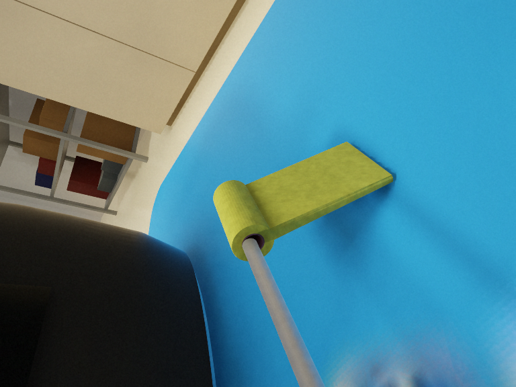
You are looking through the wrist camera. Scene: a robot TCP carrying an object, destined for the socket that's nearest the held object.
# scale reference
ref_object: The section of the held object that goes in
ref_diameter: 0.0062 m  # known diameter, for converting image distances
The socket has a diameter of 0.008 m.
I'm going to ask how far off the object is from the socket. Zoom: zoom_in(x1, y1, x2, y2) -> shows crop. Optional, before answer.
zoom_in(200, 210, 300, 310)
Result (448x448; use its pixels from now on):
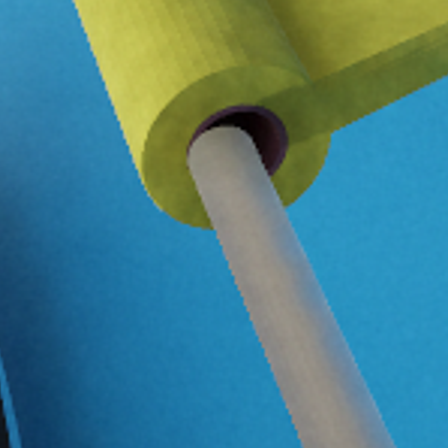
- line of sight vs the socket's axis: 38°
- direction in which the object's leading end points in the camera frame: [-0.27, -0.47, 0.84]
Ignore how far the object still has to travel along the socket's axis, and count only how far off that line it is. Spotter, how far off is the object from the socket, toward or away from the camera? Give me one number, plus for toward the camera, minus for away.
+2 mm
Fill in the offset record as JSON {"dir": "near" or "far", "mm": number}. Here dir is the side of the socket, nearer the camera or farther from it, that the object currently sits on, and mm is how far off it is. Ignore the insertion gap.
{"dir": "near", "mm": 2}
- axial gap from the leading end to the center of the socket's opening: 1 mm
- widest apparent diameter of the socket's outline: 89 px
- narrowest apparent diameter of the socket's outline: 72 px
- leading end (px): (219, 152)
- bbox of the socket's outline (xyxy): [194, 111, 280, 186]
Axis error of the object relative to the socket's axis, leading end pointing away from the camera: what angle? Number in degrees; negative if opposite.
0
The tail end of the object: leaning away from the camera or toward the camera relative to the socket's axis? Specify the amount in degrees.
0°
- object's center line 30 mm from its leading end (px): (324, 390)
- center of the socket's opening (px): (237, 149)
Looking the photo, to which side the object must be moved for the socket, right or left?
Right
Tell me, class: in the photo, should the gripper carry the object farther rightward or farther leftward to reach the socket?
It should carry it farther rightward.
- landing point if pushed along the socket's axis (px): (215, 143)
